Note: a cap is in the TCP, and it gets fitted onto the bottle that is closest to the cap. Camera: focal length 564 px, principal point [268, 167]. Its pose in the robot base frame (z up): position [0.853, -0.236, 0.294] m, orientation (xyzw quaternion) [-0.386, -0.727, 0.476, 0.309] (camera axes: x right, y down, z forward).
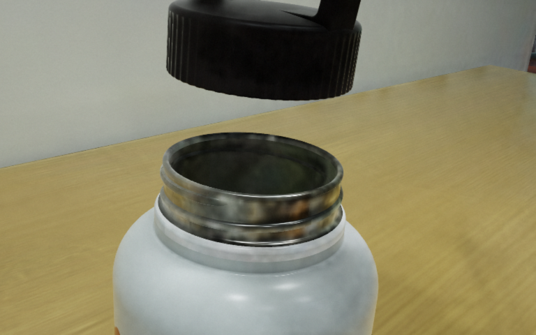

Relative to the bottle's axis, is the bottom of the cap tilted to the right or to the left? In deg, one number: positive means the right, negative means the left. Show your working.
Bottom at [259, 76]
20 mm back along its center line: [265, 20]
If it were straight, that would be at [264, 20]
The difference has a component of 1.2 px to the right
At about 2.82 px/mm, that's 1.2 / 2.82 = 0.4 mm
Its upper end leans asin(0.4 / 20) = 1° that way, so its bottom points to the left
Answer: -1
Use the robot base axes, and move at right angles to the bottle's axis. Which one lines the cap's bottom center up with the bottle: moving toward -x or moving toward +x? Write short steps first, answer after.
Move to the right ≈ 0.3 mm, along [-0.51, 0.86, 0.00]
Move away from the viewer ≈ -34.2 mm, along [-0.86, -0.51, 0.00]
x: 0.3 × -0.51 + -34.2 × -0.86 = 29.3 mm
Answer: +x
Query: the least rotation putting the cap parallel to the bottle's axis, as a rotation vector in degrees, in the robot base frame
[1, 0, 0]
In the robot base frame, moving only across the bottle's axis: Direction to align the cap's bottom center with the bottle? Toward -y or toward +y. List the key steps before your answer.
Move to the right ≈ 0.3 mm, along [-0.51, 0.86, 0.00]
Move away from the viewer ≈ -34.2 mm, along [-0.86, -0.51, 0.00]
y: 0.3 × 0.86 + -34.2 × -0.51 = 17.7 mm
Answer: +y
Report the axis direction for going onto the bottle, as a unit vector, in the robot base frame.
[0.00, 0.00, -1.00]
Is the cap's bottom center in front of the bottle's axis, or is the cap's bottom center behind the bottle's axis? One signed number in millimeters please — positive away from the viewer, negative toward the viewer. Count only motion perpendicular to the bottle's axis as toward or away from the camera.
34.2
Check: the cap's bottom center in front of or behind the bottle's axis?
behind
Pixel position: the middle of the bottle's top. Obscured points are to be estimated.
[254, 159]
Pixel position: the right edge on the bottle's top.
[344, 166]
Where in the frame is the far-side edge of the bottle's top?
[256, 132]
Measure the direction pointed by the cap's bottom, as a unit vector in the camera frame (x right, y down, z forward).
[-0.10, 0.93, 0.37]
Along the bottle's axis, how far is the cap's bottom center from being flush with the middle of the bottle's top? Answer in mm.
20.1 mm
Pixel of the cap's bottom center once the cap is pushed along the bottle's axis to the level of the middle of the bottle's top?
[255, 128]
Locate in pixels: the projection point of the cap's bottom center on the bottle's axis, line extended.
[258, 98]
